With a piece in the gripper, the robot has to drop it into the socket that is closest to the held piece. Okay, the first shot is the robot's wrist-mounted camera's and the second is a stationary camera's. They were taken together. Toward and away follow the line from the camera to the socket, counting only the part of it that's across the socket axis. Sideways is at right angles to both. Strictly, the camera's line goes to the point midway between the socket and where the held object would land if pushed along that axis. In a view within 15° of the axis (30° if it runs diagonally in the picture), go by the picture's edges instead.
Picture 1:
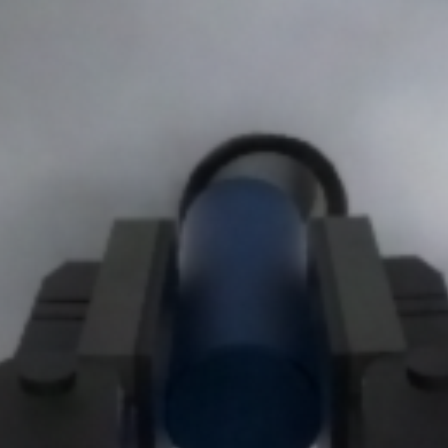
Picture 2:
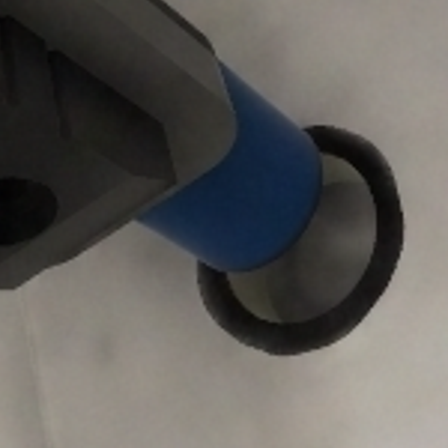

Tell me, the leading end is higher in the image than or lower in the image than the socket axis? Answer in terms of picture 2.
Higher

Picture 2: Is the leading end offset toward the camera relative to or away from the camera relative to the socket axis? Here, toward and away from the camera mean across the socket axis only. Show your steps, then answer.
Picture 2: leading end at (255, 196), socket at (295, 234)
Picture 1: leading end at (242, 232), socket at (263, 213)
Let g be the gap along the axis, d the offset away from picture 2's camera, and s the offset downward in picture 2
s ≈ -1.0 mm
In picture 2 it looks 5.1 mm out along the axis: 0.56 g + 0.83 d + 0.01 s = 5.1
In picture 1 it looks -3.3 mm across the axis (right is positive): -0.97 d + 0.25 s = -3.3
Solving: g = 4.5 mm, d = 3.1 mm
=> Away

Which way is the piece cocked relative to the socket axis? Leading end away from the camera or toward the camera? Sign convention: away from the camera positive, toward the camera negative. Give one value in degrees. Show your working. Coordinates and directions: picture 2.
If it were straight, the piece would be seen about 37° from end-on
It's seen about 43° from end-on
Its back end leans 43 - 37 = 6° away from the camera, so its leading end points toward the camera
=> -6

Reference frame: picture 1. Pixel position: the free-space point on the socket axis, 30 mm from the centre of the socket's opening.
(295, 301)

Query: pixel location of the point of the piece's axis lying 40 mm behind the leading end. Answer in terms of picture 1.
(243, 373)

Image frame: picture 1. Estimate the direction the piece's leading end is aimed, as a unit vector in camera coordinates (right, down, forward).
[0.02, -0.19, 0.98]

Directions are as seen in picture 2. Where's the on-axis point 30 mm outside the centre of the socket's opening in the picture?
(104, 115)

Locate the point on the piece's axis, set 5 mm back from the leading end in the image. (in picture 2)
(225, 174)

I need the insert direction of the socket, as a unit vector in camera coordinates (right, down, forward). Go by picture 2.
[0.53, 0.43, 0.73]

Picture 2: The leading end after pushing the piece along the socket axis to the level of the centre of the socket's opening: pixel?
(278, 210)

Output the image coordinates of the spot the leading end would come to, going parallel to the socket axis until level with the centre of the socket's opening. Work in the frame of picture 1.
(239, 220)
